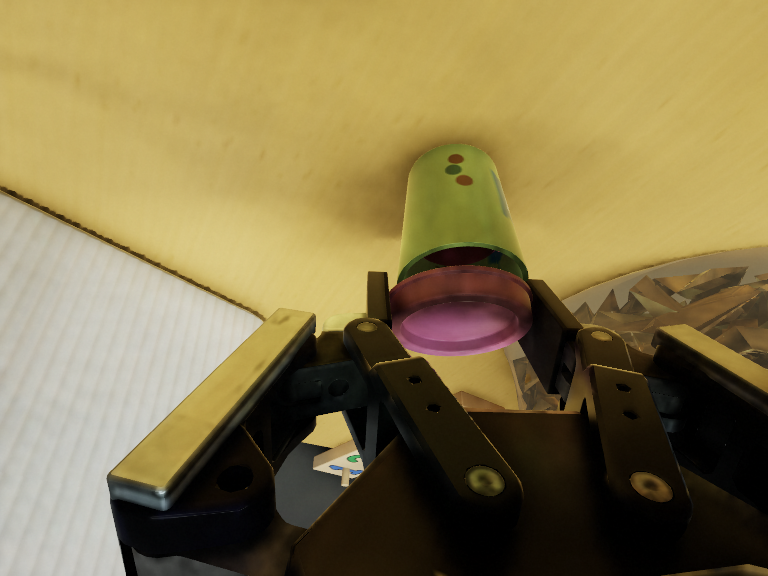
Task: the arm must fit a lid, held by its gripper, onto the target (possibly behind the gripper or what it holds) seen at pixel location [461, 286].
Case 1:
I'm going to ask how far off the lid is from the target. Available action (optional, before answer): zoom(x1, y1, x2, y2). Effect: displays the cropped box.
zoom(320, 180, 570, 430)
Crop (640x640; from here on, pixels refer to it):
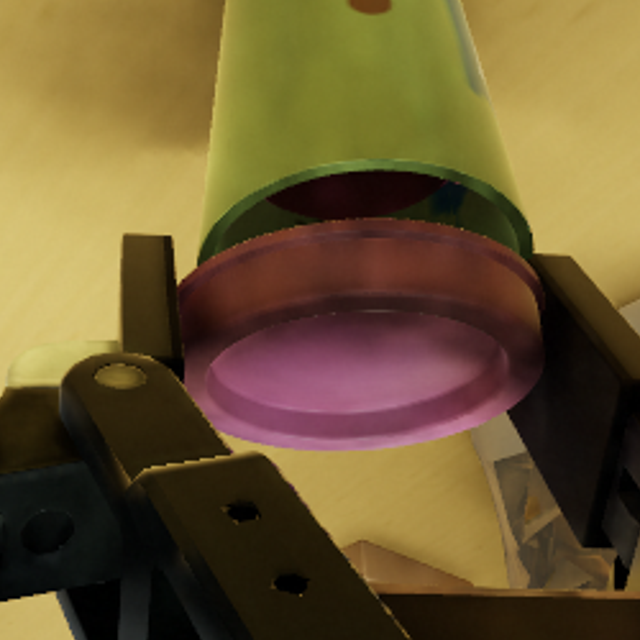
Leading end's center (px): (349, 318)
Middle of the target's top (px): (362, 271)
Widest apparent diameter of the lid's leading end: 381 px
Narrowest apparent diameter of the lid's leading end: 176 px
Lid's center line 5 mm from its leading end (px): (352, 352)
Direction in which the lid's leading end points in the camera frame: [0.00, -0.87, 0.50]
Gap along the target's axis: 8 mm
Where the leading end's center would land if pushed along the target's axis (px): (346, 272)
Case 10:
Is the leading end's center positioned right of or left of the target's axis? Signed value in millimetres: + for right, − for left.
-2
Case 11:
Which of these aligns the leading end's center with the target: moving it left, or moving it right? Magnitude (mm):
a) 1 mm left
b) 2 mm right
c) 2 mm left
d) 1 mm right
b
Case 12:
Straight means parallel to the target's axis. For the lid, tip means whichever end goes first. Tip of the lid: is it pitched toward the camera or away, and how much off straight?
Toward, 7°
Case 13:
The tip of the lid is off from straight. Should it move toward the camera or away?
away
